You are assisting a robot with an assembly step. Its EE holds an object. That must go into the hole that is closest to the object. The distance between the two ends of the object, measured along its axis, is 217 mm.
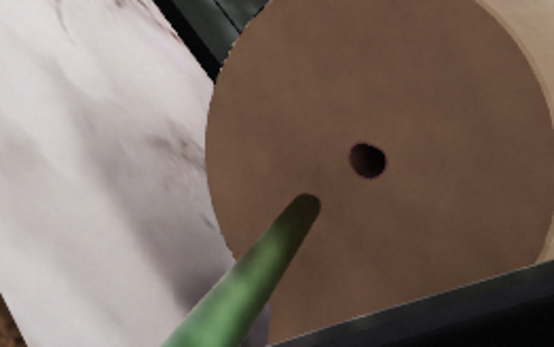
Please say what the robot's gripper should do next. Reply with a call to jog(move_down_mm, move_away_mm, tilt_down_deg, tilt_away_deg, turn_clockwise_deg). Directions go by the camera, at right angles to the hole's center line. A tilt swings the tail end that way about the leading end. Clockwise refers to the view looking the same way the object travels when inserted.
jog(-2.9, 0.2, -15, 13, 0)
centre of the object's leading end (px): (310, 200)
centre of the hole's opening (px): (367, 161)
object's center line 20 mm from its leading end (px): (262, 270)
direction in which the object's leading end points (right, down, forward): [0.31, -0.27, 0.91]
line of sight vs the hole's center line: 27.5°
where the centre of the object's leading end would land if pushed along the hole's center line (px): (374, 185)
